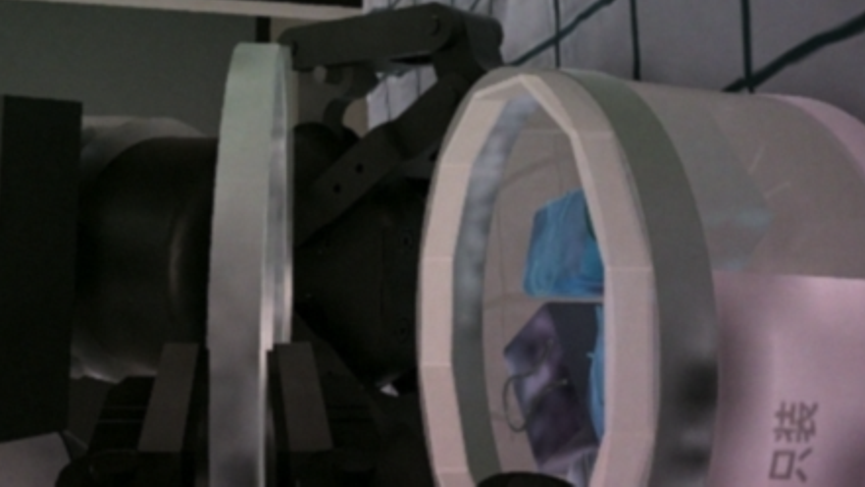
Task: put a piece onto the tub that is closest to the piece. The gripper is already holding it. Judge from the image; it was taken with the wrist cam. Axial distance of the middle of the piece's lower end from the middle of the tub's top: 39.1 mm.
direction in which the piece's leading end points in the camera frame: [1.00, 0.02, -0.03]

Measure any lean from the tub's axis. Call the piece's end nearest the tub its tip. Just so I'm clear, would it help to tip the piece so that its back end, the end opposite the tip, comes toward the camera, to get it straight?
Yes

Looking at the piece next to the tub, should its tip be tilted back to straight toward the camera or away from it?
Its tip should be tilted back away from the camera.
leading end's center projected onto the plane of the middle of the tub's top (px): (480, 318)
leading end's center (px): (284, 314)

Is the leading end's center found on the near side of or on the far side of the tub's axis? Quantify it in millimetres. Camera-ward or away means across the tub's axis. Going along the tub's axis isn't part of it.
far side, 7 mm

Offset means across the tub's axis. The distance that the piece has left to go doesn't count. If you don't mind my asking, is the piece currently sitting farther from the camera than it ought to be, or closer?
farther
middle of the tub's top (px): (493, 321)
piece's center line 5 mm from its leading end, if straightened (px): (258, 314)
